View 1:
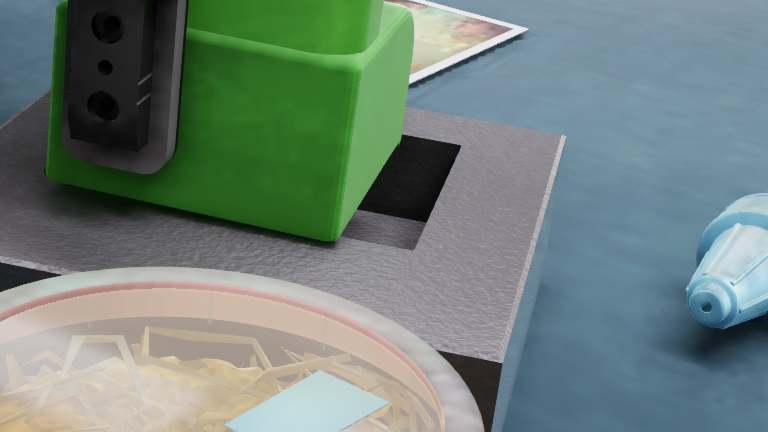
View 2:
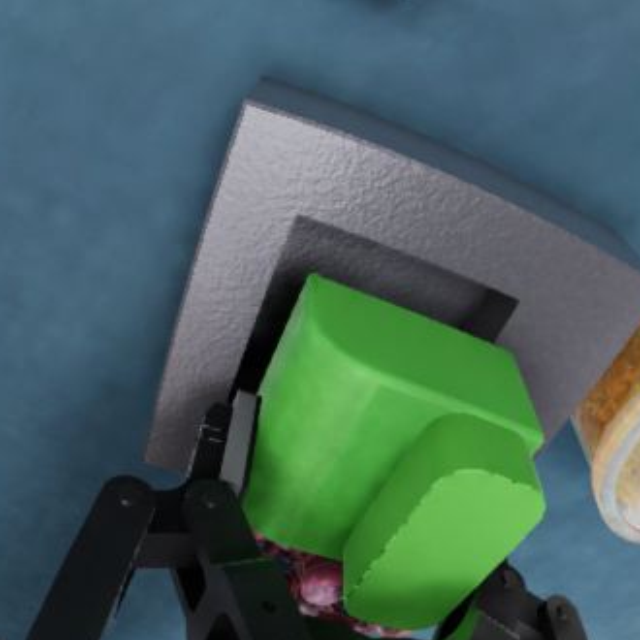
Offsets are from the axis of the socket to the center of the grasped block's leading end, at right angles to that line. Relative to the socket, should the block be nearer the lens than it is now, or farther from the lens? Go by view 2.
Nearer
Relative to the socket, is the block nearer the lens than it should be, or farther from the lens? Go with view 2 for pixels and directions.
Farther
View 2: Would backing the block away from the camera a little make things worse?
Yes
